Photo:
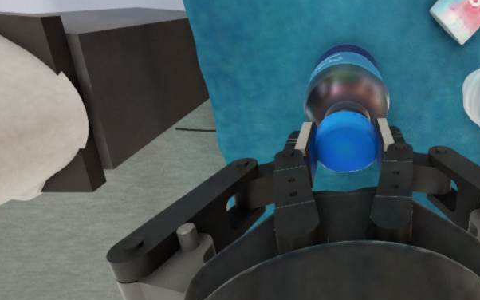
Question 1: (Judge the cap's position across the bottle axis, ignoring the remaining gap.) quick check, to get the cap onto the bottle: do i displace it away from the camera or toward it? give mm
toward the camera, 1.9 mm

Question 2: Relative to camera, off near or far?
Far

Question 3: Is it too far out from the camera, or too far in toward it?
Too far out from the camera, 1.9 mm.

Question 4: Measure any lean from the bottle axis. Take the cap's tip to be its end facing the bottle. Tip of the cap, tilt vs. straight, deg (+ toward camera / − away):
7°

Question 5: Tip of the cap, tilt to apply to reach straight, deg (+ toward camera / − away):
-7°
